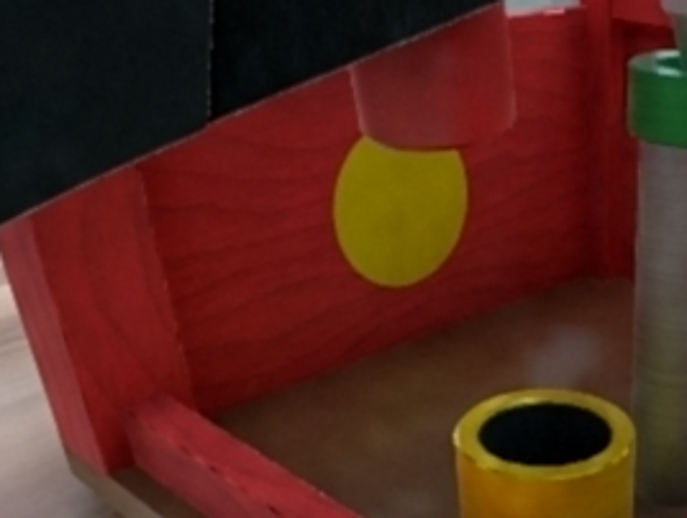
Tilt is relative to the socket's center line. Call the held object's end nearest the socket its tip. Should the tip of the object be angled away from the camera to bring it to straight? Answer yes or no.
no
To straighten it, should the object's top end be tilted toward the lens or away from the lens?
Away from the lens, 3 degrees.
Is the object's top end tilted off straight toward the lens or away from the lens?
Toward the lens, 3 degrees.
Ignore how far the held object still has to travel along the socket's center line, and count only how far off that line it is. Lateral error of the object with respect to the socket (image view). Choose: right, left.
Left
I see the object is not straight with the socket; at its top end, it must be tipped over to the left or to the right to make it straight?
It must be tipped to the right.
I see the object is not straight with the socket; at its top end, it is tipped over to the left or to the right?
It is tipped to the left.
